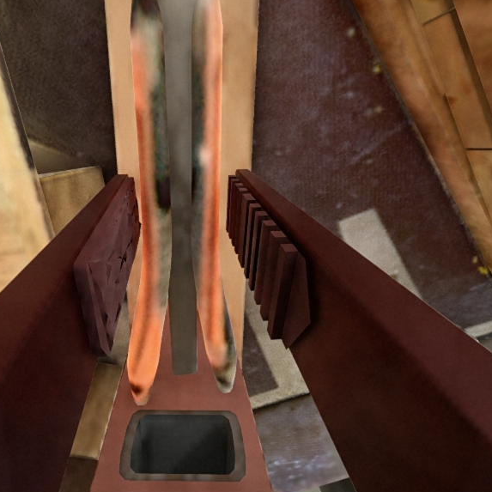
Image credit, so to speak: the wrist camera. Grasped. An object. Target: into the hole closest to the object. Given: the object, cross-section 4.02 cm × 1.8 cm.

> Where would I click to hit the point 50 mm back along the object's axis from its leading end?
[180, 264]
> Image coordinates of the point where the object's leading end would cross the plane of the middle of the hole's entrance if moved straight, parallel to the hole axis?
[183, 429]
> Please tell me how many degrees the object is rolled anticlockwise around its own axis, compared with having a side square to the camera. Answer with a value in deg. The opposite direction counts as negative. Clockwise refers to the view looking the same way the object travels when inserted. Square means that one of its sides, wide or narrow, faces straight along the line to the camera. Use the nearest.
6
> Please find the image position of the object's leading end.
[182, 373]
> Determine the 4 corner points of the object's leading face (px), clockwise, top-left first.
[136, 357], [222, 346], [236, 392], [132, 406]
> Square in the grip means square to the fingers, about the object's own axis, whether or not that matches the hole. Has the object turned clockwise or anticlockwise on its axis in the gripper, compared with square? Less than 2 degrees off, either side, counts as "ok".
Anticlockwise
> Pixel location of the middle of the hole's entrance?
[183, 441]
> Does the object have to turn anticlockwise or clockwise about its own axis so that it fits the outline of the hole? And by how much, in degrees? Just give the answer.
Clockwise, 7 degrees
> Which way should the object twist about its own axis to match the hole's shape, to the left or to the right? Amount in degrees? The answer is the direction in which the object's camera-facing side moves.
Left, 7 degrees
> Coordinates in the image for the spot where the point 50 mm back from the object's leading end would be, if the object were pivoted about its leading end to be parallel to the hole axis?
[181, 257]
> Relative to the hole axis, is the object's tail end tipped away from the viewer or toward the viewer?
Toward
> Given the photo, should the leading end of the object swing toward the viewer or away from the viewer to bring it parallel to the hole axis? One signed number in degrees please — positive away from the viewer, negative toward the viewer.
-5
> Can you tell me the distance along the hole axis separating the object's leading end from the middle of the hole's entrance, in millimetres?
29 mm
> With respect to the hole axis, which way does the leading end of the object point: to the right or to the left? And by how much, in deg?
0 degrees
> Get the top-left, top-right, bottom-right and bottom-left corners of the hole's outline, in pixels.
[137, 414], [229, 415], [239, 474], [127, 473]
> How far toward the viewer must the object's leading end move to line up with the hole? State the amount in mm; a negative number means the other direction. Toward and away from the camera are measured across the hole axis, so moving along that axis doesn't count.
4
